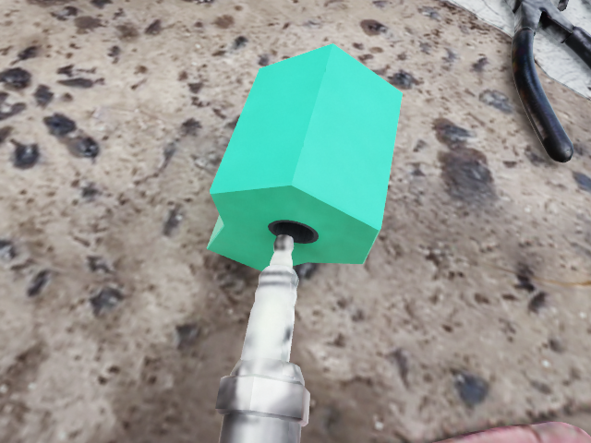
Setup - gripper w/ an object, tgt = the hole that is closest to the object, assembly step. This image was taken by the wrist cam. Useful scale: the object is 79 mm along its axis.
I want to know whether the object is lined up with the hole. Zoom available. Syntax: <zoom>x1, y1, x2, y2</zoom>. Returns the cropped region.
<zoom>160, 190, 390, 420</zoom>
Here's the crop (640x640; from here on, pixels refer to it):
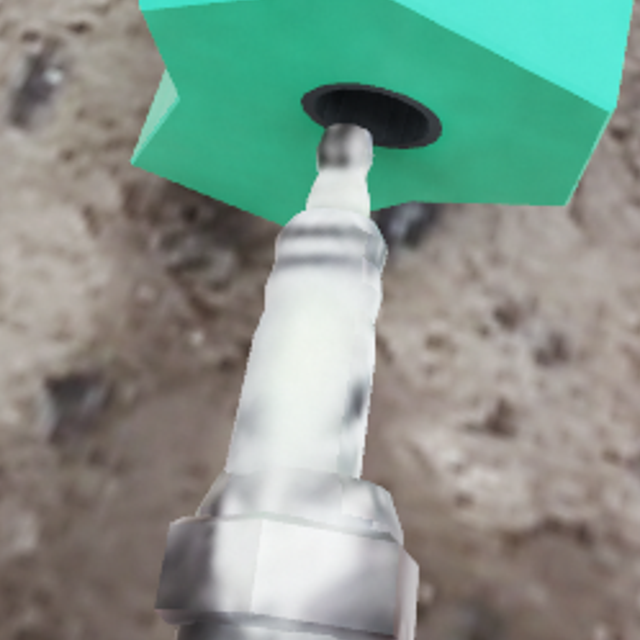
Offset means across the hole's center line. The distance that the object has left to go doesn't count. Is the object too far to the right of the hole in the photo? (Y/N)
N
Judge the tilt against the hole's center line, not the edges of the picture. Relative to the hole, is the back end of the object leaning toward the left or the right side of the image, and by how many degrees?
Toward the right side, 6 degrees
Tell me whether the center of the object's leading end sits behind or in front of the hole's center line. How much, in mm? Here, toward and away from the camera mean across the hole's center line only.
0 mm
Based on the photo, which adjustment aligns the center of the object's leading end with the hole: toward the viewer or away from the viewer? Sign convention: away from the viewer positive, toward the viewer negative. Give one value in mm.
0
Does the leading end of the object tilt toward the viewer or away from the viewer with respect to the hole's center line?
away
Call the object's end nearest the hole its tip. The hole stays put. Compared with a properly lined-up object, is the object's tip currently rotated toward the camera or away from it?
The tip is rotated 9° away from the camera.
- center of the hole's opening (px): [371, 117]
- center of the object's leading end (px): [347, 136]
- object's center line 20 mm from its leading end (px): [318, 319]
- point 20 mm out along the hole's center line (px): [320, 299]
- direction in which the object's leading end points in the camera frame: [0.12, -0.83, 0.55]
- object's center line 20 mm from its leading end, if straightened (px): [294, 322]
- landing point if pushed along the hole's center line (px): [353, 113]
